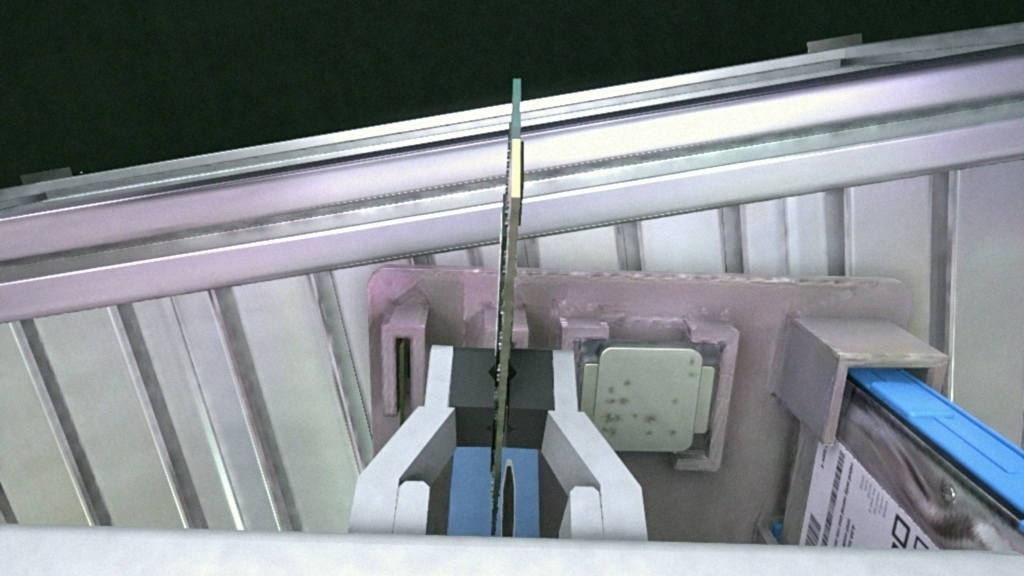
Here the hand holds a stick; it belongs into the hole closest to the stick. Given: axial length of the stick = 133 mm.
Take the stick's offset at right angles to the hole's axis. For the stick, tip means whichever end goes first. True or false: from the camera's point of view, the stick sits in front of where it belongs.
True

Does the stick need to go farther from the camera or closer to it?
Farther from the camera, by 4.6 mm.

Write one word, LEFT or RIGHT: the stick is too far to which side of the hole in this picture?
LEFT

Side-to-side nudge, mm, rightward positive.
4.9 mm

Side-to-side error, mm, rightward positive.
-4.9 mm
